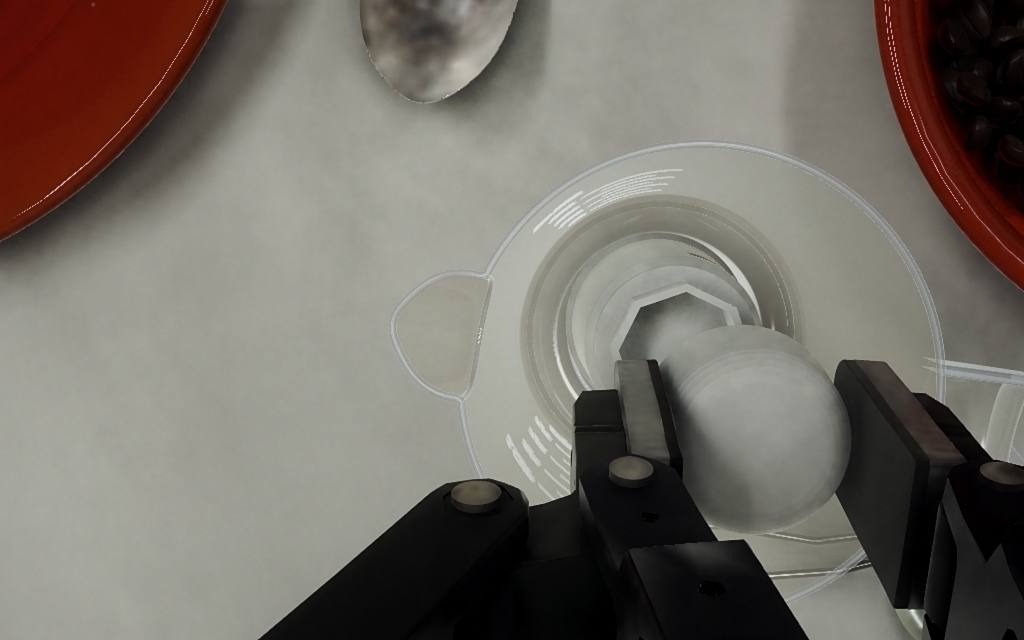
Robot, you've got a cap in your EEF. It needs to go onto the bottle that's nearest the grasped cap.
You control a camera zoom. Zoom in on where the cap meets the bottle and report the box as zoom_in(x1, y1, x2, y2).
zoom_in(470, 230, 870, 630)
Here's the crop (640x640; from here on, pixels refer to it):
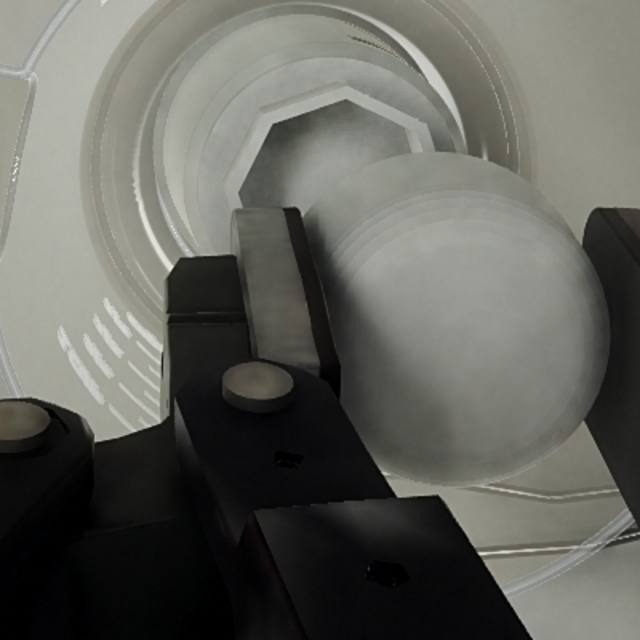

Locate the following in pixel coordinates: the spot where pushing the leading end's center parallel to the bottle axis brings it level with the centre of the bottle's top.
(397, 268)

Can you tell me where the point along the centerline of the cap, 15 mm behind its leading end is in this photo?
(460, 345)

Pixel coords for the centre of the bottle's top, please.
(338, 199)

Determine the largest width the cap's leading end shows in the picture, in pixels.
320 px

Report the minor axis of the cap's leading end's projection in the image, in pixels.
306 px

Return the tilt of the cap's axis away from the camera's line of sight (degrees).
17°

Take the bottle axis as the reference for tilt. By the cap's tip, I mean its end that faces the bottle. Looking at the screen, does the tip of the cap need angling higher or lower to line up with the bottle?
Lower

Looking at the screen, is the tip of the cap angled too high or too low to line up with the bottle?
Too high

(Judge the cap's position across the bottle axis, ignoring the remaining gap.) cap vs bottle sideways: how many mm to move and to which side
6.9 mm, left

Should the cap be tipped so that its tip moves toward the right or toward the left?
Its tip should move toward the right.

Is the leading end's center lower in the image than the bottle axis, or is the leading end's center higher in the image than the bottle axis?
lower

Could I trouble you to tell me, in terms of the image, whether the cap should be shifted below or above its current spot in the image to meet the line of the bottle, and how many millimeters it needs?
Above, 8.0 mm

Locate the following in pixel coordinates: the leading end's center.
(430, 308)
